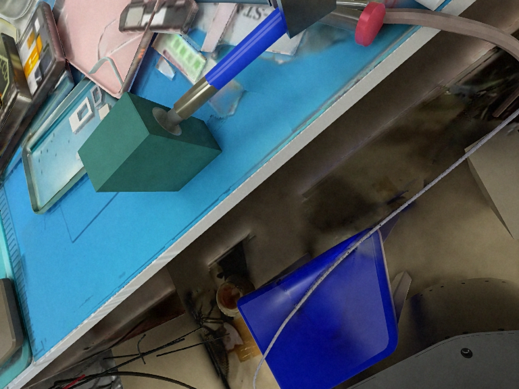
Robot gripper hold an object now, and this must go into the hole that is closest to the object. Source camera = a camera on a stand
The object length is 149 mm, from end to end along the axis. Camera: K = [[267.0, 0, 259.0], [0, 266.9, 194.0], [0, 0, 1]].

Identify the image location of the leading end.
(172, 118)
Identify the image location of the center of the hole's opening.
(167, 121)
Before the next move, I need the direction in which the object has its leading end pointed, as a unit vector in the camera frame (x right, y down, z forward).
[-0.78, 0.47, 0.40]
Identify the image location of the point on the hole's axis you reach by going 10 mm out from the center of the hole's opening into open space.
(180, 107)
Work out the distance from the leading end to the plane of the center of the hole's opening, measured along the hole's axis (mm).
1.8 mm
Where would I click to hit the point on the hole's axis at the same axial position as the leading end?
(169, 118)
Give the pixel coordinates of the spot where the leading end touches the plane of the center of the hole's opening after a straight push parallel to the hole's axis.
(170, 121)
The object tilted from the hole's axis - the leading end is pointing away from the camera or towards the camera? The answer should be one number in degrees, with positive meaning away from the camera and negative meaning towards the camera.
5
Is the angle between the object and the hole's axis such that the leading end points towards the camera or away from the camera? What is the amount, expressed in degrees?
Away, 5°
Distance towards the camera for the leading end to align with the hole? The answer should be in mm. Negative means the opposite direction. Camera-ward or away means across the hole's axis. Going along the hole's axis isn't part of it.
2.1
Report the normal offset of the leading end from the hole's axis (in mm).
2.2 mm
